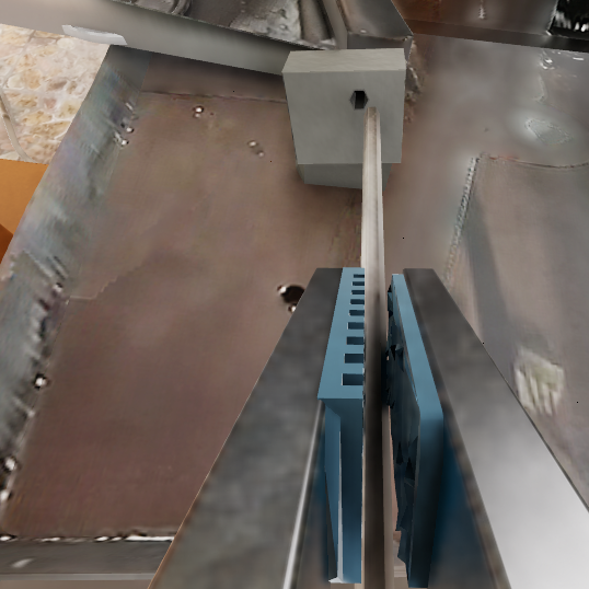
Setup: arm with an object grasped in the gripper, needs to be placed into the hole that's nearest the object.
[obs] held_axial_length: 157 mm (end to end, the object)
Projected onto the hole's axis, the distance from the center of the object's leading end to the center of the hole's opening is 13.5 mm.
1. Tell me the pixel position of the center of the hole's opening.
x=359, y=99

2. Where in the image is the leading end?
x=371, y=114

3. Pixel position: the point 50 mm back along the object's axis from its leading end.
x=372, y=201

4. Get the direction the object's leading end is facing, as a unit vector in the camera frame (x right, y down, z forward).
[0.02, -0.78, 0.63]

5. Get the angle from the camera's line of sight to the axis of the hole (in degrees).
23°

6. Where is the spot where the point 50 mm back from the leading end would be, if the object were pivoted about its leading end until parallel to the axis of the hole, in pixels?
x=369, y=197

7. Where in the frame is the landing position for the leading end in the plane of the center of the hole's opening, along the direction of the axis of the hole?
x=372, y=97

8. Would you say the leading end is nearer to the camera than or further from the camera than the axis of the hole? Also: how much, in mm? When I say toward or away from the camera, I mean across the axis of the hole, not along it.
Nearer, 1.1 mm

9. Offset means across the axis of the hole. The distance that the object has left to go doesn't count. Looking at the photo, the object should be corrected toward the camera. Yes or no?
No

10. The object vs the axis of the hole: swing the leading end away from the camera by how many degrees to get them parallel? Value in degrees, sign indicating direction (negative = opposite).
+1
